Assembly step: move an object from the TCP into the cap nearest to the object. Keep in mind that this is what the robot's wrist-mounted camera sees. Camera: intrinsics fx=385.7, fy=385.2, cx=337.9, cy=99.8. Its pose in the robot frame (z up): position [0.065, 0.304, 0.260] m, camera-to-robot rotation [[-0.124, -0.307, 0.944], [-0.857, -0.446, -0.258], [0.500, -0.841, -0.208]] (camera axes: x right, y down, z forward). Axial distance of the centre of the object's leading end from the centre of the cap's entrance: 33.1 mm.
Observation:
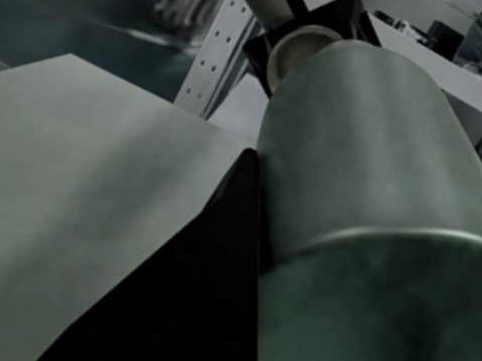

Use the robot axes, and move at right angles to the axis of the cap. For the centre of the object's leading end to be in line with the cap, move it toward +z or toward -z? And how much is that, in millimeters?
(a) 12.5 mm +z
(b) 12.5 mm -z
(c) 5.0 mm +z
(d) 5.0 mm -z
b
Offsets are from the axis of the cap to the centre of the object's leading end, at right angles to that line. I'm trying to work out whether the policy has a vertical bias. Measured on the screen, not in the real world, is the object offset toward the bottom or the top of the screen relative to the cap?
Top
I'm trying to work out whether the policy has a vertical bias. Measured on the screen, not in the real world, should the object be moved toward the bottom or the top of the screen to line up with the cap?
Bottom
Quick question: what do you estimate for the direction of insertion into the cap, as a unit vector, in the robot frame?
[0.99, -0.12, 0.00]
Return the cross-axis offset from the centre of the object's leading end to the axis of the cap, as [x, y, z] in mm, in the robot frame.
[1.8, 15.6, -12.5]
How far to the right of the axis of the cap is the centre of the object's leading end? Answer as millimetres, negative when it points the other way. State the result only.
19.9
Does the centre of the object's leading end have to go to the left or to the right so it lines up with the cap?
left
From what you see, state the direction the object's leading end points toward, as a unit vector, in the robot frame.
[0.97, 0.03, 0.23]
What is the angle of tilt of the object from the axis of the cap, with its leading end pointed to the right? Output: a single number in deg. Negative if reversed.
-1
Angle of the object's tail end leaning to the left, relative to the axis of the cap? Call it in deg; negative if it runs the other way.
-1
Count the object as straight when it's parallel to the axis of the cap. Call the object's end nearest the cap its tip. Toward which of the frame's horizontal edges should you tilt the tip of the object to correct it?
Toward the bottom edge
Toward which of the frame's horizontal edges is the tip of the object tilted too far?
Toward the top edge
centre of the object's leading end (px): [349, 80]
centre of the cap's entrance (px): [311, 73]
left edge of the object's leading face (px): [306, 80]
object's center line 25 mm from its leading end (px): [352, 106]
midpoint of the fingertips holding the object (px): [344, 210]
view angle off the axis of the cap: 11 degrees
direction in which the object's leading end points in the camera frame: [-0.03, -0.50, 0.86]
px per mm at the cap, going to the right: 1.8
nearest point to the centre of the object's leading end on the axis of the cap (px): [308, 86]
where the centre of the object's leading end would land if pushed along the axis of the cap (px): [346, 68]
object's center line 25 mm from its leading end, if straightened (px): [352, 91]
